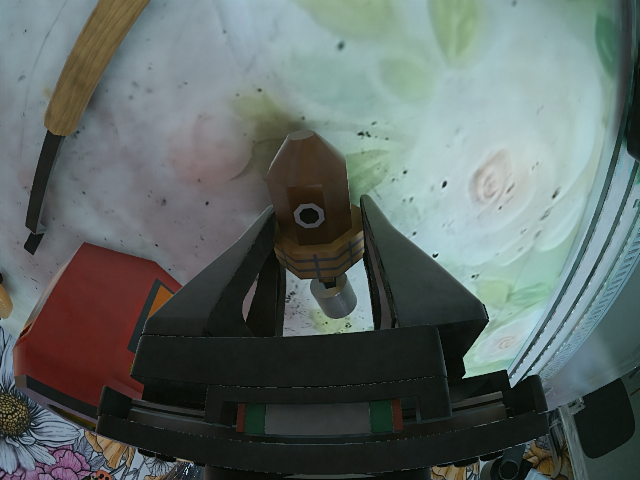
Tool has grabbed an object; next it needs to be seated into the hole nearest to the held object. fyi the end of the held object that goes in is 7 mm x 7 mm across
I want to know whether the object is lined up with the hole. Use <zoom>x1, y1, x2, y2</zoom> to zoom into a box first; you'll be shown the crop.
<zoom>260, 220, 360, 320</zoom>
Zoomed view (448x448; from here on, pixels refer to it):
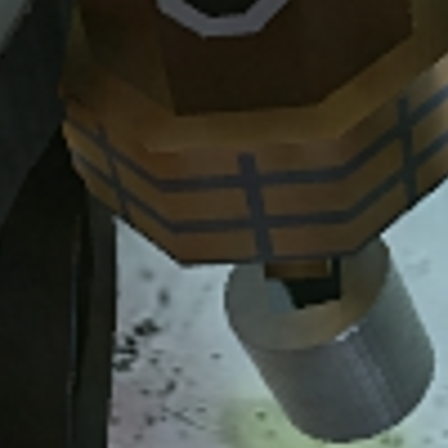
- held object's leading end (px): (299, 255)
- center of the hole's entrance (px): (304, 278)
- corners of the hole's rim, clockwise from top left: (268, 259), (339, 241), (342, 299), (269, 316)
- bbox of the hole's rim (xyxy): [268, 241, 342, 316]
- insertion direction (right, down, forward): [0.34, 0.71, 0.62]
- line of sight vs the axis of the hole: 44°
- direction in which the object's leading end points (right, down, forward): [0.14, 0.75, 0.64]
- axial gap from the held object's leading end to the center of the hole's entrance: 1.5 mm
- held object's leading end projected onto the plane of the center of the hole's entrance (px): (304, 264)
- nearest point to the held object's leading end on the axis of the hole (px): (300, 269)
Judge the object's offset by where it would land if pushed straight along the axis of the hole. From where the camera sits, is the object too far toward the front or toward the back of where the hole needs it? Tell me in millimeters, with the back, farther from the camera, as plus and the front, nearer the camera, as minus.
+1.9 mm
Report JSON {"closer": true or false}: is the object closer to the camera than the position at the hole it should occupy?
{"closer": false}
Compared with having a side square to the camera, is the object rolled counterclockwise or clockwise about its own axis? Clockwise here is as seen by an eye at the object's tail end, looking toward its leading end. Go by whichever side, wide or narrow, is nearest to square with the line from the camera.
clockwise
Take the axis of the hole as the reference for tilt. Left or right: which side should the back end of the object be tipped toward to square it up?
Left
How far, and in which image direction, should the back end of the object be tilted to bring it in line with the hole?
12° to the left
